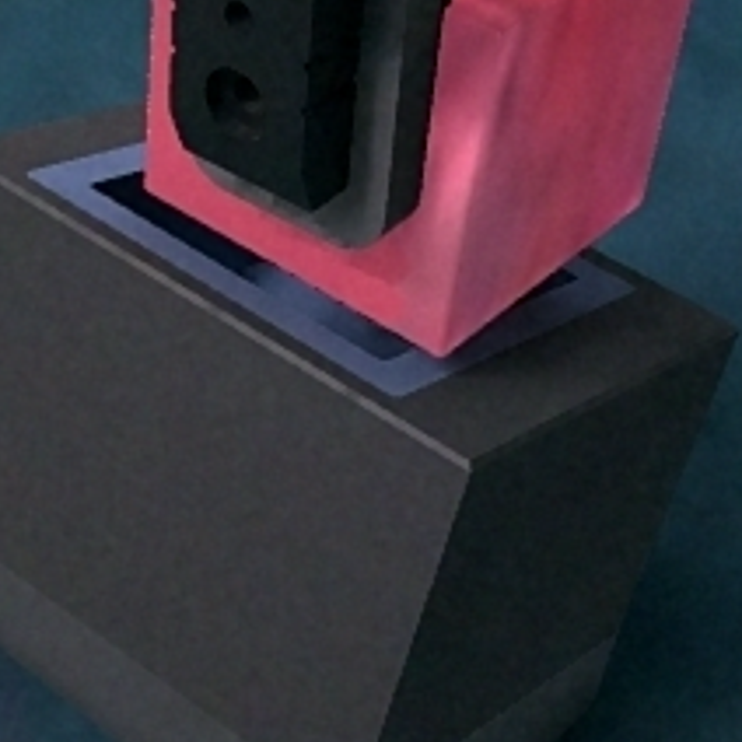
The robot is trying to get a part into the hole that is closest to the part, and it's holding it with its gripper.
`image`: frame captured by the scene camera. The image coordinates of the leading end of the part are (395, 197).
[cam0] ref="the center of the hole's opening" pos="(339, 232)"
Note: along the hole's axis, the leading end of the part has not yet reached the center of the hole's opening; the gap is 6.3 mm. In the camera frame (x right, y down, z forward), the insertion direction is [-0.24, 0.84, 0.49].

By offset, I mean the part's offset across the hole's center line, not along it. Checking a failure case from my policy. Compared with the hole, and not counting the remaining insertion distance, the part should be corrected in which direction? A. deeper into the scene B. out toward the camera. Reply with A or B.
A
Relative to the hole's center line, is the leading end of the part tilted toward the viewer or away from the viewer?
away
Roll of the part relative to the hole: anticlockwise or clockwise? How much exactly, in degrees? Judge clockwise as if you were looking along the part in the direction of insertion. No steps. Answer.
anticlockwise, 1.0°
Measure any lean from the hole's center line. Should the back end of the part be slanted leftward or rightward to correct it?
It should be slanted rightward.
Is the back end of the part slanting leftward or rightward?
It slants leftward.
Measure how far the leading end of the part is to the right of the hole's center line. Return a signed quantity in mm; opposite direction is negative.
+4.4
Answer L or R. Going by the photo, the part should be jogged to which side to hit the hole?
L
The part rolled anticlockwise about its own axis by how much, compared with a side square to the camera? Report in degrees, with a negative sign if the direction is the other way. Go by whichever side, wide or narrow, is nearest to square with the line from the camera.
-32.4
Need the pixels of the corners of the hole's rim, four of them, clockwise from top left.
(86, 184), (303, 126), (581, 278), (383, 362)
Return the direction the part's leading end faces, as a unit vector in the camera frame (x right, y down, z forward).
[-0.08, 0.74, 0.66]
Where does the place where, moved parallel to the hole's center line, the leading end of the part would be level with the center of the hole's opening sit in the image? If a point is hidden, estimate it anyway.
(379, 253)
